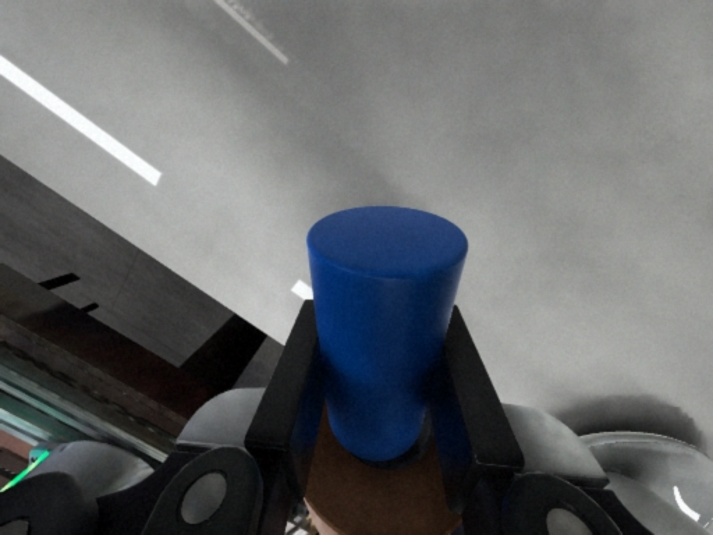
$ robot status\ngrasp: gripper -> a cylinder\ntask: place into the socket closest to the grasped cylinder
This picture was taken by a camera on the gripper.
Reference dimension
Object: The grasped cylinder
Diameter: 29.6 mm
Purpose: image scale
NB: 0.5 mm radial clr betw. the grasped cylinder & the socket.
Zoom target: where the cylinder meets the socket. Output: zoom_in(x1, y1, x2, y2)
zoom_in(150, 105, 580, 535)
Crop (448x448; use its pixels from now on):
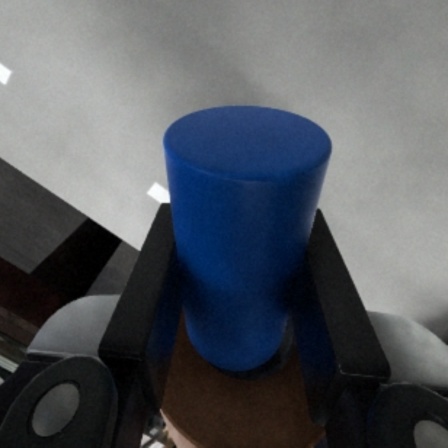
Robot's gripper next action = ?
Swing the cylinder's rear end 3° toward the camera, pivoting on its leading end. Shift the cylinder 3 mm right and 2 mm away from the camera. Then slide it straight in.
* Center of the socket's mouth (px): (243, 315)
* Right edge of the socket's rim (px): (293, 326)
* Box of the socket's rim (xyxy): [194, 272, 293, 374]
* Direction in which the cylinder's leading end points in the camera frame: [0.01, 0.84, 0.53]
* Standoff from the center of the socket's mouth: 3 mm
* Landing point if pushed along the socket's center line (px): (233, 319)
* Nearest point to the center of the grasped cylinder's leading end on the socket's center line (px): (244, 310)
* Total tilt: 3°
